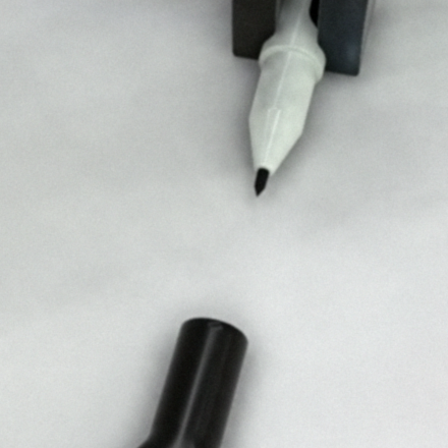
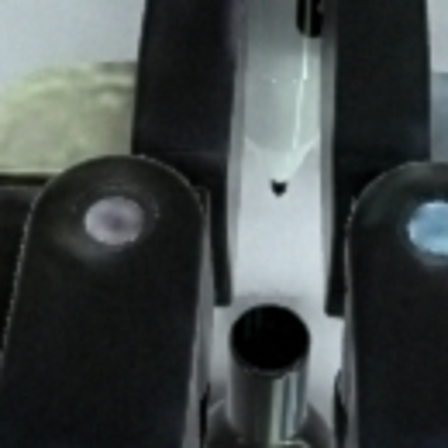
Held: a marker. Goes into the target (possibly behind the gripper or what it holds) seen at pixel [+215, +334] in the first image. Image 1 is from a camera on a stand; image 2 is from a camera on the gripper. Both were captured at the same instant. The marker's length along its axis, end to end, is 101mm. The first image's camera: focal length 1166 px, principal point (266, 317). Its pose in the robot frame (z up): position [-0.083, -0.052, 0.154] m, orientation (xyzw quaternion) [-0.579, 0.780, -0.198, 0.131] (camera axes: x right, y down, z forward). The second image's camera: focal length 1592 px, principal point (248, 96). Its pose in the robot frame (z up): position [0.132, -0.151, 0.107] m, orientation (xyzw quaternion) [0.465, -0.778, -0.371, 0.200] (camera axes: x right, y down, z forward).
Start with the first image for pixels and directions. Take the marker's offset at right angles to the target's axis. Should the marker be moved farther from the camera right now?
No
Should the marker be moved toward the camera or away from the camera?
toward the camera
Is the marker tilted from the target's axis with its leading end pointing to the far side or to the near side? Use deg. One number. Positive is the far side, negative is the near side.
0.5
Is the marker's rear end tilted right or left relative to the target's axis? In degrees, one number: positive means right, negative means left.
-0.8
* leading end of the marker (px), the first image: (256, 197)
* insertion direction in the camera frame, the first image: [-0.22, 0.86, -0.46]
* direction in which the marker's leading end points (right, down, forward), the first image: [-0.21, 0.87, -0.45]
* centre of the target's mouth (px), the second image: (270, 337)
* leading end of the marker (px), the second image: (278, 198)
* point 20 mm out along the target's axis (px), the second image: (274, 240)
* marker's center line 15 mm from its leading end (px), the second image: (281, 111)
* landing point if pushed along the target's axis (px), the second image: (272, 323)
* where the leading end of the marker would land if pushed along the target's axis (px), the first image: (217, 340)
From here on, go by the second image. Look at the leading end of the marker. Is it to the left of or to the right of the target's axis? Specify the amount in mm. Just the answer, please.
0.3 mm right
